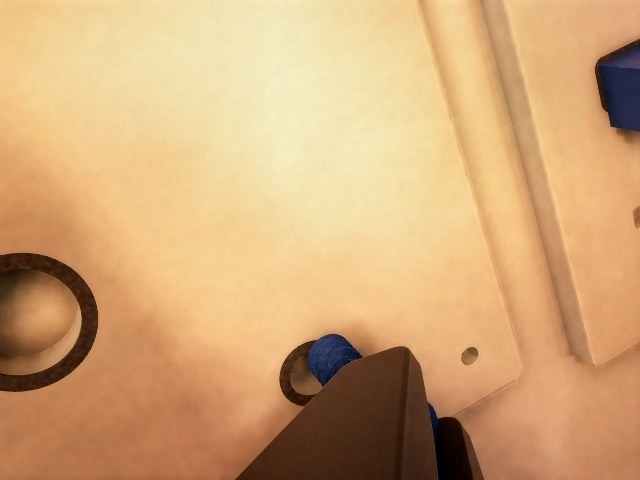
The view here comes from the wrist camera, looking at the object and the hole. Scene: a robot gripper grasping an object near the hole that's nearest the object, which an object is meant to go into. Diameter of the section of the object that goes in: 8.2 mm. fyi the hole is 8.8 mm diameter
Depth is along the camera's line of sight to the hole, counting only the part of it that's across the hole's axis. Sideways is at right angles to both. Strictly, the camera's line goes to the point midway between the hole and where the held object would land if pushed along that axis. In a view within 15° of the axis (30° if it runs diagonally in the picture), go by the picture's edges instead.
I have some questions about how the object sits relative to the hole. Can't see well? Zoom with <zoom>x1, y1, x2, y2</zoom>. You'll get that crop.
<zoom>250, 240, 410, 400</zoom>
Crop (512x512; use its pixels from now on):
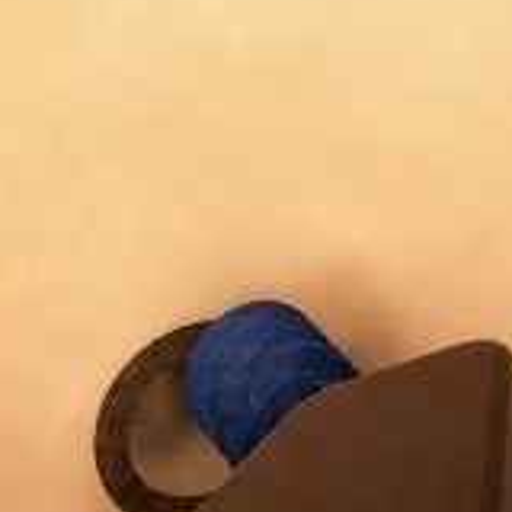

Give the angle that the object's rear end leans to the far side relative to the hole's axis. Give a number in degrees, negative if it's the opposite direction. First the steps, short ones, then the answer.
If it were straight, the object would be seen about 33° from end-on
It's seen about 33° from end-on
Its rear end leans 33 - 33 = 0°
=> 0

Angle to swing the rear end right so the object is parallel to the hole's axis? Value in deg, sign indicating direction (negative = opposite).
+1

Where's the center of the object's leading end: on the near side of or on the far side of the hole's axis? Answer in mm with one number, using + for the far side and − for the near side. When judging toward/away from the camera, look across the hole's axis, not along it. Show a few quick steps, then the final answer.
Leading end at (250, 367), hole at (204, 427)
Gap along the axis ≈ 1.1 mm
Pushed straight in, it lands at (243, 359)
Its miss has a component of 25.0 px to the near side
Scale that way ≈ 15.5 px/mm
Offset = 25.0 / 15.5 = 1.6 mm
=> -1.6

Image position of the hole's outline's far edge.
(249, 478)

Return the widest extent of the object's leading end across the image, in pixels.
152 px

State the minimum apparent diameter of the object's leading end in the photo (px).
125 px

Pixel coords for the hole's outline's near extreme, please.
(158, 375)

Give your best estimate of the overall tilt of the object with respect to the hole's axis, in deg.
2°
